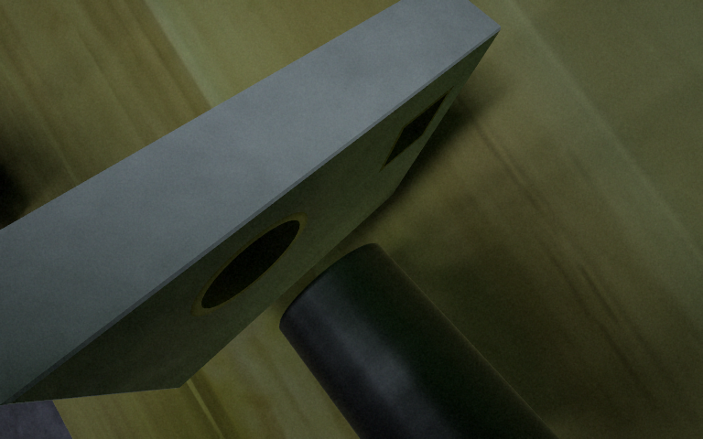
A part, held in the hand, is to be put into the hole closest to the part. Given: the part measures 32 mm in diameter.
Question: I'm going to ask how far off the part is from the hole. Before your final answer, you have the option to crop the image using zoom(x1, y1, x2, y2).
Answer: zoom(100, 29, 510, 439)
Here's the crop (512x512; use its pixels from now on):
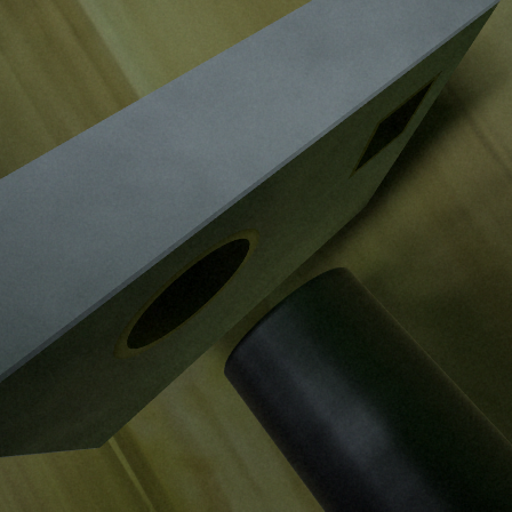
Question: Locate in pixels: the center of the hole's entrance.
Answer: x=193, y=293
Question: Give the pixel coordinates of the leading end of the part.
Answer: x=288, y=320
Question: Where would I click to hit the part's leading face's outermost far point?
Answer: x=295, y=334
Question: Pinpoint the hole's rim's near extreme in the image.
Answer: x=174, y=280
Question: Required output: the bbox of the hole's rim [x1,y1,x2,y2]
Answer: [127, 238, 249, 348]
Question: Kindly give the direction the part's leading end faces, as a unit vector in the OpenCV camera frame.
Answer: [-0.64, -0.70, 0.32]
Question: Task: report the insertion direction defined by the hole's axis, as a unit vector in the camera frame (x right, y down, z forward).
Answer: [-0.71, -0.69, 0.15]
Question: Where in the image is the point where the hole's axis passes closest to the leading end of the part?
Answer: x=253, y=357
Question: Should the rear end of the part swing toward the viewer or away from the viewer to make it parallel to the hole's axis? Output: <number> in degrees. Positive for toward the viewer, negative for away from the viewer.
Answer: -9
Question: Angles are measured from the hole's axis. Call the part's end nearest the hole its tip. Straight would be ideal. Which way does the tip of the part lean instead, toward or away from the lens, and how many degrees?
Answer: Away from the lens, 9°
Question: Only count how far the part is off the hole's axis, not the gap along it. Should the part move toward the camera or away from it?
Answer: away
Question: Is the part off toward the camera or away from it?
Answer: toward
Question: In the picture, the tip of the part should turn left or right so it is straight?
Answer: left
